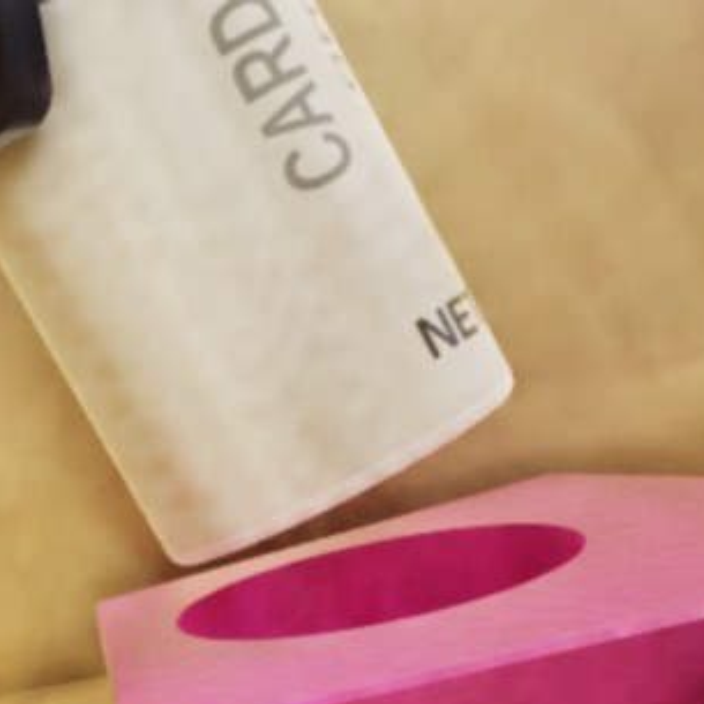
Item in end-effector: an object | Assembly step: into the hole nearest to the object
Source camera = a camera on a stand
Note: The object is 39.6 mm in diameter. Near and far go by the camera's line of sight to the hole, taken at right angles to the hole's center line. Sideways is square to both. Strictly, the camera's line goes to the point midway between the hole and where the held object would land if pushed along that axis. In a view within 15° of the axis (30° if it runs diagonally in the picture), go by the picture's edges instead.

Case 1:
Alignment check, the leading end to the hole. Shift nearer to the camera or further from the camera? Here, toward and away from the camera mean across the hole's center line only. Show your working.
Leading end at (327, 484), hole at (356, 579)
Gap along the axis ≈ 13.0 mm
Pushed straight in, it lands at (350, 586)
Its miss has a component of 5.7 px nearer to the camera
Scale that way ≈ 1.79 px/mm
Offset = 5.7 / 1.79 = 3.2 mm
=> further

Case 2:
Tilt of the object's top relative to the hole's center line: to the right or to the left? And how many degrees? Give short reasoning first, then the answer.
Leading end at (327, 484)
50 mm back along its center line: (119, 110)
If it were straight, that would be at (229, 36)
The difference has a component of 127.8 px to the left
At about 10.26 px/mm, that's 127.8 / 10.26 = 12.5 mm
Its top leans asin(12.5 / 50) = 14° that way, so its leading end points to the right
=> left, 14°
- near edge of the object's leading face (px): (333, 509)
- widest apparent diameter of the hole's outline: 417 px
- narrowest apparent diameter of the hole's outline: 82 px
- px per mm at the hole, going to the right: 9.1
